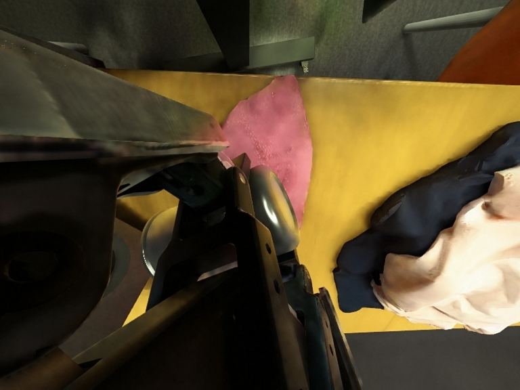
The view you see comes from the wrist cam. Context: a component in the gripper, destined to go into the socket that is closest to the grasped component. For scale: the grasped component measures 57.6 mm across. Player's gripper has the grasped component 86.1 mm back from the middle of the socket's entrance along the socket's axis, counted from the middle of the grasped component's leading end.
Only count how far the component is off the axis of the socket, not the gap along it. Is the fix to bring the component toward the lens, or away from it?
Toward the lens, 27.4 mm.
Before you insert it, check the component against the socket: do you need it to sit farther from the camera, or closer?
Closer
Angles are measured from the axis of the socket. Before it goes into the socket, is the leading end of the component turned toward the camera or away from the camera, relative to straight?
toward
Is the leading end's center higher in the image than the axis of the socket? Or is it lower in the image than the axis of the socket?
higher
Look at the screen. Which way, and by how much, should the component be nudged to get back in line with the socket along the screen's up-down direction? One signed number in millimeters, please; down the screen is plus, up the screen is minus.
+4.3 mm
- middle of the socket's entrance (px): [87, 265]
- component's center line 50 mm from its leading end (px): [237, 222]
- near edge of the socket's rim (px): [23, 276]
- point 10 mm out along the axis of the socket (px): [91, 265]
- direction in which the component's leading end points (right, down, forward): [-0.87, 0.39, 0.29]
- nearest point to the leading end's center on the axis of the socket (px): [138, 258]
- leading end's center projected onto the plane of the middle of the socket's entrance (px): [126, 254]
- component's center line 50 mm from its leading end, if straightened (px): [232, 236]
